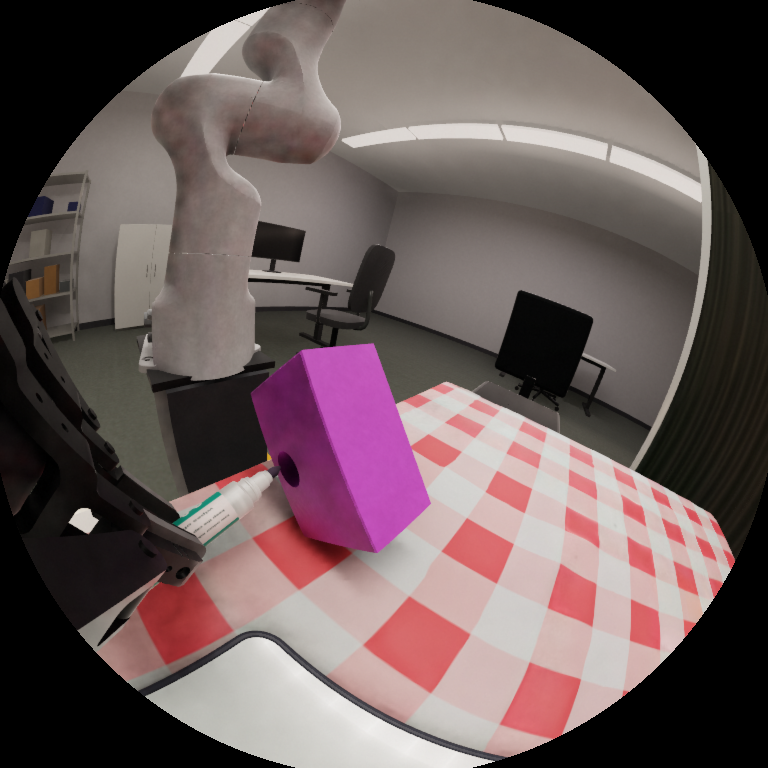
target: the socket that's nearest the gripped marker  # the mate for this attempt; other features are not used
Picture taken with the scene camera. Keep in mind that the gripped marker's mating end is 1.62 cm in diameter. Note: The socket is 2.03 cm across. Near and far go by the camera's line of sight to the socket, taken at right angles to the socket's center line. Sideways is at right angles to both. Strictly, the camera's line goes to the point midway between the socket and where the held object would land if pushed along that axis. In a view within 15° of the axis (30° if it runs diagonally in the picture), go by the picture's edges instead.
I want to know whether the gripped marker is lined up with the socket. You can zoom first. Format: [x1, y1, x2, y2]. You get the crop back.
[120, 360, 320, 560]
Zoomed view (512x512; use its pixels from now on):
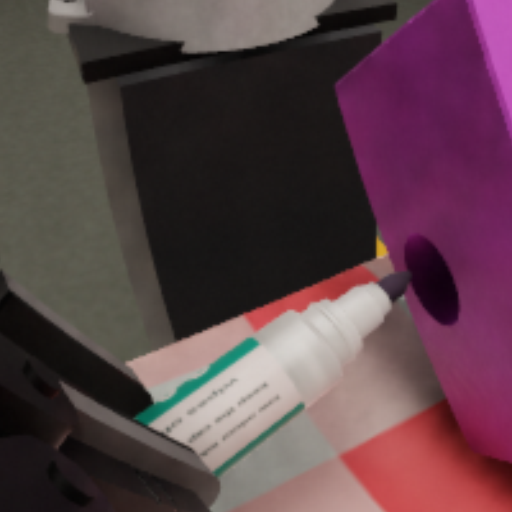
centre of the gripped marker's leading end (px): [410, 273]
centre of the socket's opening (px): [430, 280]
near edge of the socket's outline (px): [451, 272]
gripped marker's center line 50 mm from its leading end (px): [218, 417]
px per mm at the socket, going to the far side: 2.0
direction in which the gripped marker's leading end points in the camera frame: [0.47, -0.34, 0.81]
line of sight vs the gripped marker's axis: 63.6°
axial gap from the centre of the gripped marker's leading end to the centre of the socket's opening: 2.8 mm
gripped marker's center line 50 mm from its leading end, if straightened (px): [183, 359]
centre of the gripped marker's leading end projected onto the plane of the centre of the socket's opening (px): [421, 269]
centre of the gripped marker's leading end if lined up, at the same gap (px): [419, 285]
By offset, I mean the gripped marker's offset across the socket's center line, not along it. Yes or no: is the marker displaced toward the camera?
No
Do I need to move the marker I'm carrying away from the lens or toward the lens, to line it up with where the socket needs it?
I need to move it toward the lens.
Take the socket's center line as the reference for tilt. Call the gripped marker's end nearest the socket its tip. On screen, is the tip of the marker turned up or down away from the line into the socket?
up
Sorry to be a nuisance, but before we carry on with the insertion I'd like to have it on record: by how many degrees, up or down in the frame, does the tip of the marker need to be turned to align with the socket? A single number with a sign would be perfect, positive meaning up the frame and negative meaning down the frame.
-13.2°
